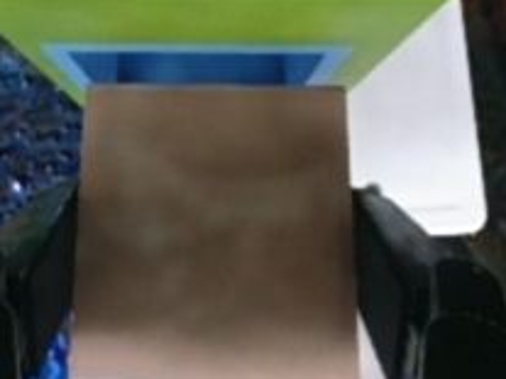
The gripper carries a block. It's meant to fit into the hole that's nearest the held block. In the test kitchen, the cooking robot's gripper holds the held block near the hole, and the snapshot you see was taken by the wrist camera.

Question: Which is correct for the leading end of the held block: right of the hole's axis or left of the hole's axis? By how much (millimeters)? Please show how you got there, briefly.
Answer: Leading end at [213, 103], hole at [198, 87]
Gap along the axis ≈ 5.4 mm
Pushed straight in, it lands at [213, 84]
Its miss has a component of 15.3 px right
Scale that way ≈ 3.6 px/mm
Offset = 15.3 / 3.6 = 4.2 mm
Answer: right, 4.2 mm
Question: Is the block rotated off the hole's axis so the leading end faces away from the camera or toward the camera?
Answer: toward
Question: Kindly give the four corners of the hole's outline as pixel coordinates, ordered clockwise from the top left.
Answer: [65, 51], [326, 53], [286, 111], [115, 109]
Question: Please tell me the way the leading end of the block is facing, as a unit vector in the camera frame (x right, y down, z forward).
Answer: [0.01, -0.98, 0.21]
